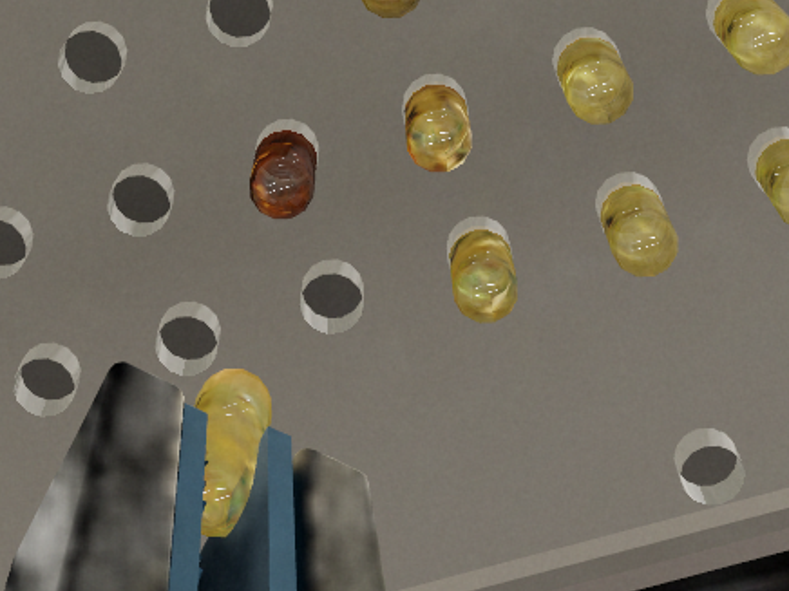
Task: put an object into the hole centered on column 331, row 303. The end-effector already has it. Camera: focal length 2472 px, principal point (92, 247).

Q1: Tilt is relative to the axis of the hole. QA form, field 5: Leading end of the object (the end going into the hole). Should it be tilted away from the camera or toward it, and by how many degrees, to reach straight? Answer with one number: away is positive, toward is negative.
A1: 12.2°
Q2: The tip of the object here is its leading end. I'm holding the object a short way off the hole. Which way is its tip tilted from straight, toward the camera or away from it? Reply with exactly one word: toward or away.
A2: toward
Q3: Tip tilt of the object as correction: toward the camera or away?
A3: As correction, the tip should be tilted 12.2° away from the camera.
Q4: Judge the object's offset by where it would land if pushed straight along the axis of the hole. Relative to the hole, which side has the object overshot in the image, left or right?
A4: Left
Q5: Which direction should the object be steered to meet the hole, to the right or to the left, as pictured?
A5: It should be steered to the right.
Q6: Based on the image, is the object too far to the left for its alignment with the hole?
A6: Yes
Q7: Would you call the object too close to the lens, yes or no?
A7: Yes
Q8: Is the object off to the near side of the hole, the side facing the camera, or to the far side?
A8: near
